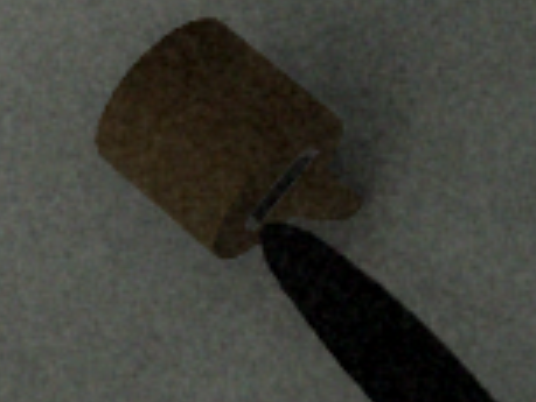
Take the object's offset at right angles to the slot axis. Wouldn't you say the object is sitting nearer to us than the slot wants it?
Yes
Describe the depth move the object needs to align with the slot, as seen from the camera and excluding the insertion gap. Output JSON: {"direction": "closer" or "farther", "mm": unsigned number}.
{"direction": "farther", "mm": 4.3}
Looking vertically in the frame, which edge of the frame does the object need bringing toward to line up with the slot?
The top edge
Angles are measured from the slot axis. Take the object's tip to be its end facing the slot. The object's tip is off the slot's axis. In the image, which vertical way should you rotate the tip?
Down
